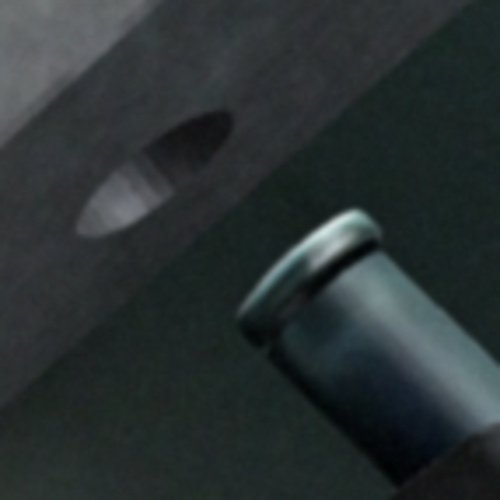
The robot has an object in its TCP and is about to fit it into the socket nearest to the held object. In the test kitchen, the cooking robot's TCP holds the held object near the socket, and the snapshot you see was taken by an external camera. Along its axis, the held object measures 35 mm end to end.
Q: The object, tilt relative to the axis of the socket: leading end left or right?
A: Left
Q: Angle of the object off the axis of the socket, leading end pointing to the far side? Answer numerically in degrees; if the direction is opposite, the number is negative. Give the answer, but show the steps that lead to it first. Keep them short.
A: If it were straight, the object would be seen about 78° from end-on
It's seen about 78° from end-on
Its rear end leans 78 - 78 = 0°
So: 0
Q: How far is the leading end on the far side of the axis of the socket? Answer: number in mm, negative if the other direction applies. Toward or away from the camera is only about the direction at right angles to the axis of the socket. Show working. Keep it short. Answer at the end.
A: Leading end at [298, 268], socket at [156, 174]
Gap along the axis ≈ 13.1 mm
Pushed straight in, it lands at [203, 148]
Its miss has a component of 7.7 px to the far side
Scale that way ≈ 3.32 px/mm
Offset = 7.7 / 3.32 = 2.3 mm
So: +2.3
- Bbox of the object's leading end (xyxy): [233, 207, 362, 328]
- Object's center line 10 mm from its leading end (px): [379, 356]
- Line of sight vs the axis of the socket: 74 deg
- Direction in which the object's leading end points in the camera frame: [-0.67, -0.72, 0.18]
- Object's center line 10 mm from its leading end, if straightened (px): [372, 362]
